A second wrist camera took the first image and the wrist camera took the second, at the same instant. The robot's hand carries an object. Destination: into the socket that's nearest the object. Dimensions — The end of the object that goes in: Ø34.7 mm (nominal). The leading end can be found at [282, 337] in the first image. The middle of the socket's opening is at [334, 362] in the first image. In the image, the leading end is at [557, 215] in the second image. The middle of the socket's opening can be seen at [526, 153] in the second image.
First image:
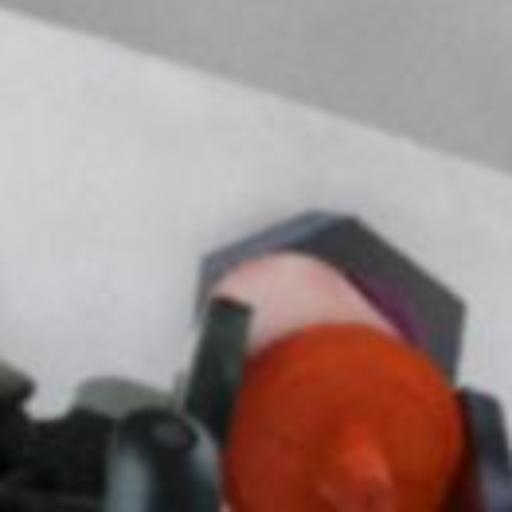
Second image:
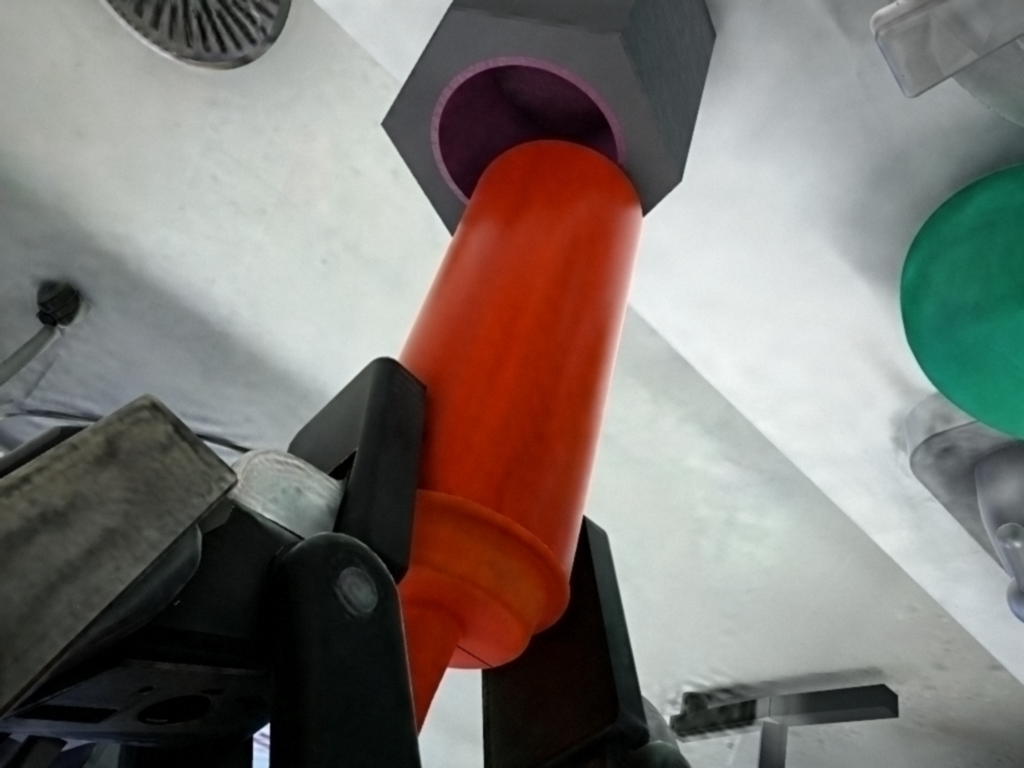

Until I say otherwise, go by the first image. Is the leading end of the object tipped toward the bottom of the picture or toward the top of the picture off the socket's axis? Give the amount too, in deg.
Up, 3.5 deg
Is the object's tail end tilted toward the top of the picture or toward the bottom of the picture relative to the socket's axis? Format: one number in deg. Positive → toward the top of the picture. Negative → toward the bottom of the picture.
-3.5
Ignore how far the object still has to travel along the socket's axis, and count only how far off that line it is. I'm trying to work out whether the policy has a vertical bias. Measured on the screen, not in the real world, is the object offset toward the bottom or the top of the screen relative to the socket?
Top
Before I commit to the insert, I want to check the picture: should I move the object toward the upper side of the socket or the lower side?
Move it toward the lower side in the picture.
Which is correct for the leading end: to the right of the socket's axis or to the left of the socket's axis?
Left
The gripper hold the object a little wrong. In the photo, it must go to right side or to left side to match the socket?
Right side
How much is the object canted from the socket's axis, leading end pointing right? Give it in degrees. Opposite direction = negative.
+1.2
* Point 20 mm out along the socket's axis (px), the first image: [350, 377]
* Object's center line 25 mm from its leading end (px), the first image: [294, 362]
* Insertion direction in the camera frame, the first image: [-0.13, -0.06, 0.99]
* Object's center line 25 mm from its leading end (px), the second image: [532, 293]
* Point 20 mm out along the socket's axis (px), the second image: [498, 213]
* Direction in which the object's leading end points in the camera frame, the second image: [0.22, -0.70, 0.68]
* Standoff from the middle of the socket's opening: 4.4 mm
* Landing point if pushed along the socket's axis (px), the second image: [562, 203]
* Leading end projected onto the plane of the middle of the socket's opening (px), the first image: [279, 334]
